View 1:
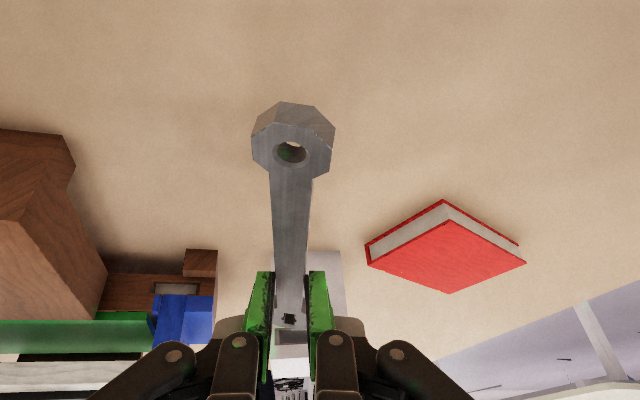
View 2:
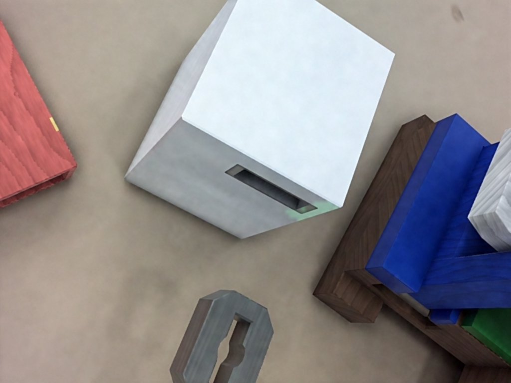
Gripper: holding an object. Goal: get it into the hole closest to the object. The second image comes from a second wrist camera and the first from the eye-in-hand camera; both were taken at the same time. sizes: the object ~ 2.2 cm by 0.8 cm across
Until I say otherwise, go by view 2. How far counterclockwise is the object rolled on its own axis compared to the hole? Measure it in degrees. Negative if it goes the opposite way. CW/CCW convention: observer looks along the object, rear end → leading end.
-12
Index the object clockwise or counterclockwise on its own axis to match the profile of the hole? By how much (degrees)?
Counterclockwise, 12°
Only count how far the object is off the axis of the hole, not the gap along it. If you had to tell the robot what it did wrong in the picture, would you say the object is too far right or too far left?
I'd say it's too far right.
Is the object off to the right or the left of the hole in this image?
The right
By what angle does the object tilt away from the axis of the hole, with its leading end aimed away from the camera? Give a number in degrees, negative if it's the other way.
+1
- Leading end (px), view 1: [290, 321]
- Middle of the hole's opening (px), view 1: [296, 335]
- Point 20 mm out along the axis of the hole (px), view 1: [296, 325]
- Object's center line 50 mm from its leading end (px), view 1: [290, 287]
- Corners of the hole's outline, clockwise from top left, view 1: [278, 329], [313, 327], [314, 341], [278, 343]
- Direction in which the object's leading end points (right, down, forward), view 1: [-0.07, 0.59, 0.81]
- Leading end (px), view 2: [243, 299]
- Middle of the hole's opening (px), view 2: [271, 190]
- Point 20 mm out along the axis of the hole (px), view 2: [247, 250]
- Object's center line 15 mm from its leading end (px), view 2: [223, 350]
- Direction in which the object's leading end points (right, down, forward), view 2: [0.36, -0.86, 0.37]
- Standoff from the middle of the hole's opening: 33 mm
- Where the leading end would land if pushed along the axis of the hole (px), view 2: [284, 195]
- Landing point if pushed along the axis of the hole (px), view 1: [290, 338]
